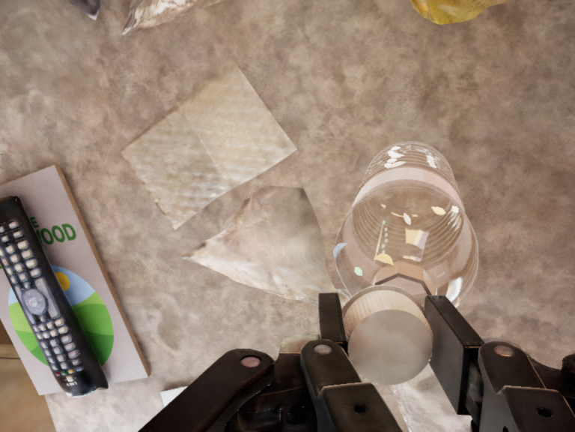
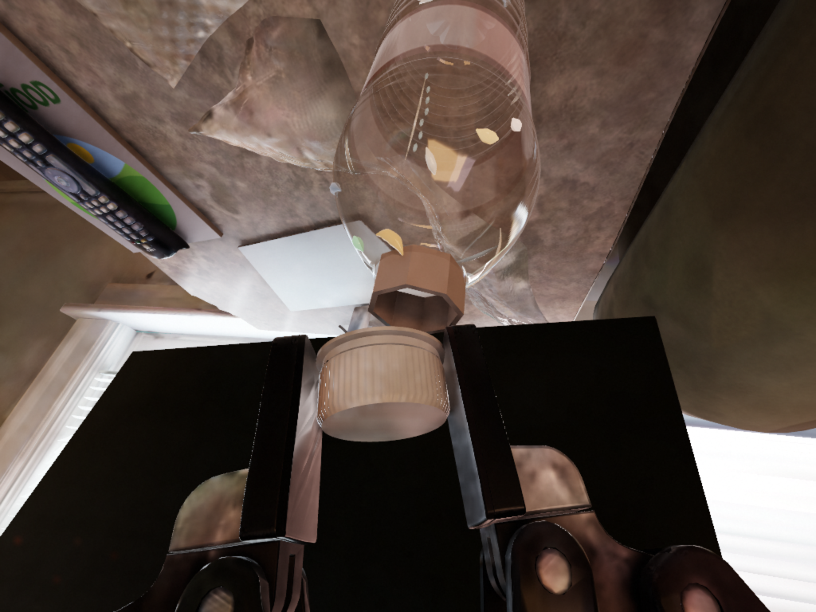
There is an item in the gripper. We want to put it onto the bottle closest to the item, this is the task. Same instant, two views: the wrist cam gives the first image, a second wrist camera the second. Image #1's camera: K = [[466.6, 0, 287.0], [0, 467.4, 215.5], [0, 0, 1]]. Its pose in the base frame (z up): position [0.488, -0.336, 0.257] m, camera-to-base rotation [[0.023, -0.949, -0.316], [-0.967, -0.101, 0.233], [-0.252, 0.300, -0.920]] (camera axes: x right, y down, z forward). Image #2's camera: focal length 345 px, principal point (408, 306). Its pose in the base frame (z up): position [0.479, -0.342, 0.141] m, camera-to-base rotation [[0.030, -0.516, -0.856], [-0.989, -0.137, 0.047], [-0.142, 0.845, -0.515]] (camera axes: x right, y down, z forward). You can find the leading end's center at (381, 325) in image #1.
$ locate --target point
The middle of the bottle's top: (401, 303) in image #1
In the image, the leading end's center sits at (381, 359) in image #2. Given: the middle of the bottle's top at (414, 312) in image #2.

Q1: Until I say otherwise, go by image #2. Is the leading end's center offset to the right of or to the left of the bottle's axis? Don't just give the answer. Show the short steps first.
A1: Leading end at (381, 359), bottle at (414, 312)
Gap along the axis ≈ 12.4 mm
Pushed straight on, it lands at (390, 315)
Its miss has a component of 23.1 px to the left
Scale that way ≈ 3.92 px/mm
Offset = 23.1 / 3.92 = 5.9 mm
=> left

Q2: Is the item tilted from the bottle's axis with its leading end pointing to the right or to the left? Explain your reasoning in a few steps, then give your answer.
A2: Leading end at (381, 359)
10 mm back along its center line: (383, 399)
If it were straight, that would be at (373, 400)
The difference has a component of 9.8 px to the right
At about 4.45 px/mm, that's 9.8 / 4.45 = 2.2 mm
Its tail end leans asin(2.2 / 10) = 13° that way, so its leading end points to the left
=> left

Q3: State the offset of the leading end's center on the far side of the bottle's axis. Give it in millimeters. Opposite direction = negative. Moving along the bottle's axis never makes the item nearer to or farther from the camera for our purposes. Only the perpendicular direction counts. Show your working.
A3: Image #2: leading end at (381, 359), bottle at (414, 312)
Image #1: leading end at (381, 325), bottle at (401, 303)
Let g be the gap along the axis, d the offset away from image #2's camera, and s the offset to the right in image #2
s ≈ -5.9 mm
In image #2 it looks 12.3 mm out along the axis: 0.87 g + 0.5 d + 0.02 s = 12.3
In image #1 it looks 8.1 mm out along the axis: 0.47 g + 0.88 d + 0.1 s = 8.1
Solving: g = 12.4 mm, d = 3.2 mm
=> +3.2
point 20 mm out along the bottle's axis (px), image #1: (399, 332)
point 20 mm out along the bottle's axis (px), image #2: (402, 390)
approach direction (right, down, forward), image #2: [0.14, -0.85, 0.52]
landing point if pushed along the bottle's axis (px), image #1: (383, 308)

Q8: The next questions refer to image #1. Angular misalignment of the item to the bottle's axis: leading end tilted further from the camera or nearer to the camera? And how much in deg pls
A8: further, 5°

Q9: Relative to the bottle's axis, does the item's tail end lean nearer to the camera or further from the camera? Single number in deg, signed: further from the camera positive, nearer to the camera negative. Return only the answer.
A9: -5
